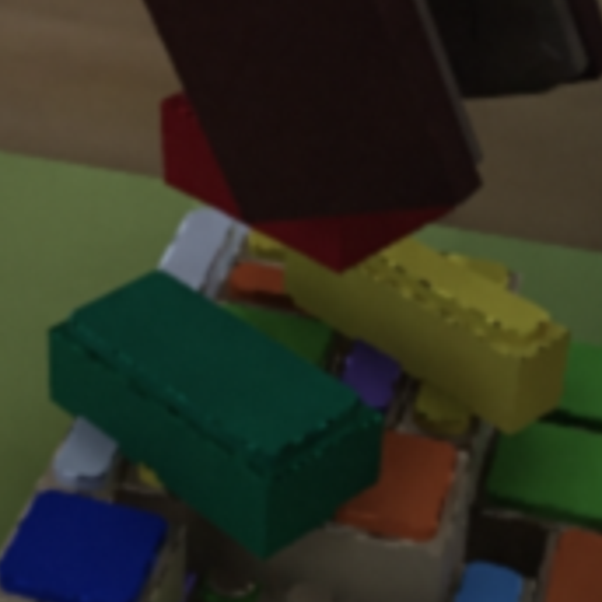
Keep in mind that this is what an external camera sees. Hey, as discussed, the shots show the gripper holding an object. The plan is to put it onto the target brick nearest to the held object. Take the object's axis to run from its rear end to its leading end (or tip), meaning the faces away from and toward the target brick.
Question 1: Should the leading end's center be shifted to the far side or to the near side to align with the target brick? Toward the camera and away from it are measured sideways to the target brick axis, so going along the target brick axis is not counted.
near side

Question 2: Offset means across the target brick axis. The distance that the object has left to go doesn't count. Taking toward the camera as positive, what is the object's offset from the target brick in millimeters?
-8.7 mm

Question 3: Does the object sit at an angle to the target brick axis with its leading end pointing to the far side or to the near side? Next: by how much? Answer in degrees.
1.1° to the near side

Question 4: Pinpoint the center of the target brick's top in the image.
x=209, y=354

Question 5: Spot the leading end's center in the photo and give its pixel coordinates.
x=305, y=196

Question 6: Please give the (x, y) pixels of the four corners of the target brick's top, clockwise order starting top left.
x=60, y=314, x=159, y=264, x=371, y=397, x=267, y=459

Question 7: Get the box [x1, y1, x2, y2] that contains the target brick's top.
[60, 264, 371, 459]

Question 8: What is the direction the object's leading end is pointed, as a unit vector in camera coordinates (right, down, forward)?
[0.12, 0.86, 0.49]

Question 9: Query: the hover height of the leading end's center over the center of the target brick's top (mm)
13.7

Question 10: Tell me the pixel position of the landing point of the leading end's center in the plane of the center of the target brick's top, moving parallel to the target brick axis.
x=299, y=308
